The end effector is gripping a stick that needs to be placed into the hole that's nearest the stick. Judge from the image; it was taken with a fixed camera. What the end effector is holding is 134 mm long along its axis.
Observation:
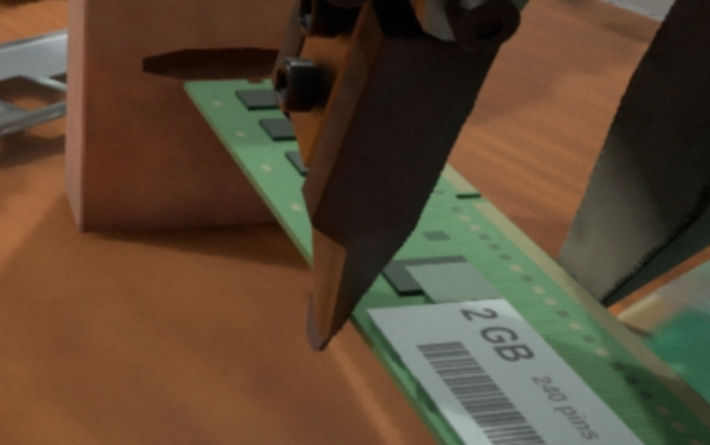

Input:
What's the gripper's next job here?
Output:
Tilt the stick's back end 3.2° down in the image, pivoting on its leading end. Shift the stick 2.7 mm left and 1.8 mm down in the image. Then guide it straight in.
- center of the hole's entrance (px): (232,63)
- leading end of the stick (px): (269,82)
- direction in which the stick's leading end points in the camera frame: [-0.25, -0.34, 0.91]
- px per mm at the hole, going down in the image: 5.2
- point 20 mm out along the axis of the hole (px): (261,104)
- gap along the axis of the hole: 15.1 mm
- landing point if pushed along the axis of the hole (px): (247,52)
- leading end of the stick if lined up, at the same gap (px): (253,93)
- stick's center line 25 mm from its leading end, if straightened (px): (312,139)
